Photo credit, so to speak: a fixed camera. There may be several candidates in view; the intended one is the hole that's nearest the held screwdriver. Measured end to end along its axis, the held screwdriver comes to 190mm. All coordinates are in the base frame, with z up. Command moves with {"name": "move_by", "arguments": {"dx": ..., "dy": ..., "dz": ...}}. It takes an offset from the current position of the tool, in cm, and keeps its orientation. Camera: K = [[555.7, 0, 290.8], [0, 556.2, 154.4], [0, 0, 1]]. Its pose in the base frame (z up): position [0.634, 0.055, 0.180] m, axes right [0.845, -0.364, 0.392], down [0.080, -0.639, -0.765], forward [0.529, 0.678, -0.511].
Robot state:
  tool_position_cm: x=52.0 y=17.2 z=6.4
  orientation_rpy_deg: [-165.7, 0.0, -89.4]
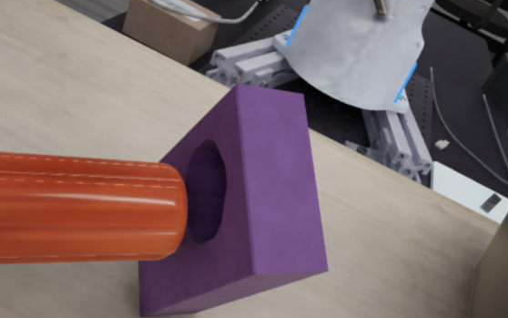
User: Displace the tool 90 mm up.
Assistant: {"name": "move_by", "arguments": {"dx": 0.0, "dy": 0.0, "dz": 9.0}}
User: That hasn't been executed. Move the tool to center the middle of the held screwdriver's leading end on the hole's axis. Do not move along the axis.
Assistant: {"name": "move_by", "arguments": {"dx": 0.0, "dy": 0.0, "dz": 0.9}}
